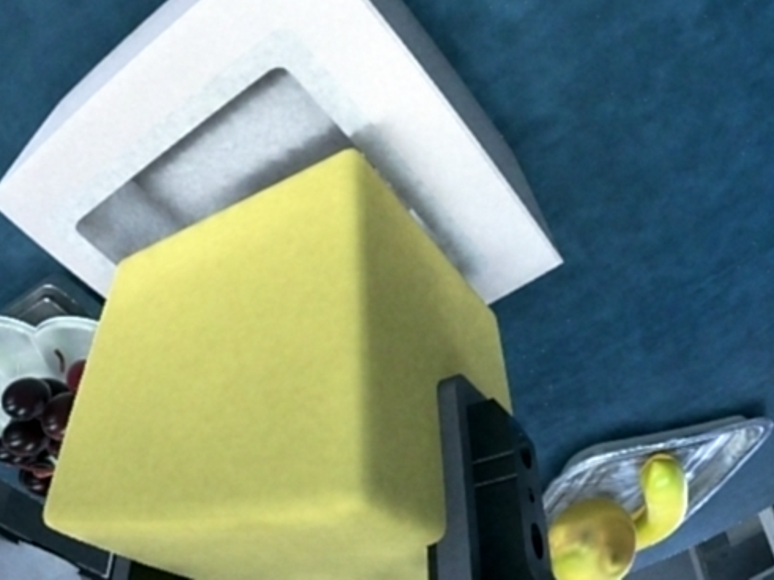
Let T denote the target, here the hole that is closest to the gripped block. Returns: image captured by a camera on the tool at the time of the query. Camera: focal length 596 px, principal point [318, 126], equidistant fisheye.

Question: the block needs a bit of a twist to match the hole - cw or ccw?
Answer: ccw

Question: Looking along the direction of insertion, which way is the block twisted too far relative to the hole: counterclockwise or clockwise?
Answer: clockwise

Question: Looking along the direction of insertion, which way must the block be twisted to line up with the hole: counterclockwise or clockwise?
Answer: counterclockwise

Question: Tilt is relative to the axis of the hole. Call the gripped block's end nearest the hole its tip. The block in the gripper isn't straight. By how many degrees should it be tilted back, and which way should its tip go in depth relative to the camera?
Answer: 8°, tip away from the camera

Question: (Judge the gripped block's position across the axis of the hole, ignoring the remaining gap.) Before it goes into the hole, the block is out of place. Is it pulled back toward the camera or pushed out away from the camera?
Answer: Pushed out

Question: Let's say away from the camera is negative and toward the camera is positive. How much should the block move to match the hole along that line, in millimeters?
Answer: +3.4 mm

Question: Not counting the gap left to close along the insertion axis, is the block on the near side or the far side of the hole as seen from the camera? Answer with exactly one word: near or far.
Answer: far

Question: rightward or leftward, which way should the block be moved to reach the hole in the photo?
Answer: leftward

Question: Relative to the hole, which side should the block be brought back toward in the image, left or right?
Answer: Left

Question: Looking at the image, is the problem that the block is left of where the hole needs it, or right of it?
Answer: It's right of it.

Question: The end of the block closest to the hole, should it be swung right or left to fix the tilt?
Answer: It should be swung left.

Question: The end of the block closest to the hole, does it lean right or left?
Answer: It leans right.

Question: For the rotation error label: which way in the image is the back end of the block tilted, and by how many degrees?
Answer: Left, 2°
